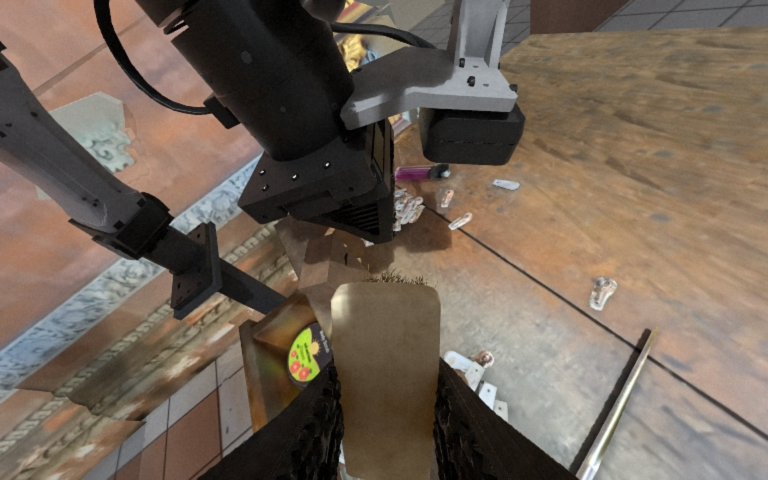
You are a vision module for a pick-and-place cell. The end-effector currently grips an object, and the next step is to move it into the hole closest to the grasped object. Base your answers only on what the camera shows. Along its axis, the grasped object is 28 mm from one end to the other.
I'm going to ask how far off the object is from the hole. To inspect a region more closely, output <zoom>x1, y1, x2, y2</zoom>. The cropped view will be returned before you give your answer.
<zoom>310, 190, 410, 290</zoom>
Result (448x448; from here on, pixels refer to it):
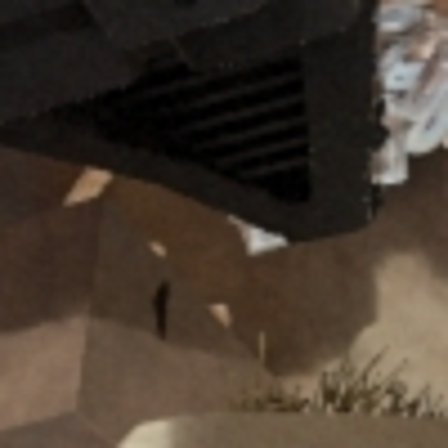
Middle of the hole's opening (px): (160, 306)
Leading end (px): (250, 236)
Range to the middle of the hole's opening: 23.1 cm
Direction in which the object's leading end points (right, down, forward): [-0.88, 0.31, 0.36]
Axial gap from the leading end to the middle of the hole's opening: 24 mm
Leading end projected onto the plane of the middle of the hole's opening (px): (138, 268)

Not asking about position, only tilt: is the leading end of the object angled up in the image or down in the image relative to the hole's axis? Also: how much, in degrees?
Down, 4°

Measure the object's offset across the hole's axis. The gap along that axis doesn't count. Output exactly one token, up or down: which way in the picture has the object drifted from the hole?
up

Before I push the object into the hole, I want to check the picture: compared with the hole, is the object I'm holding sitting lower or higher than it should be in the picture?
higher

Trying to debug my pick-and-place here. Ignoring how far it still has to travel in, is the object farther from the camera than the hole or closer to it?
Closer
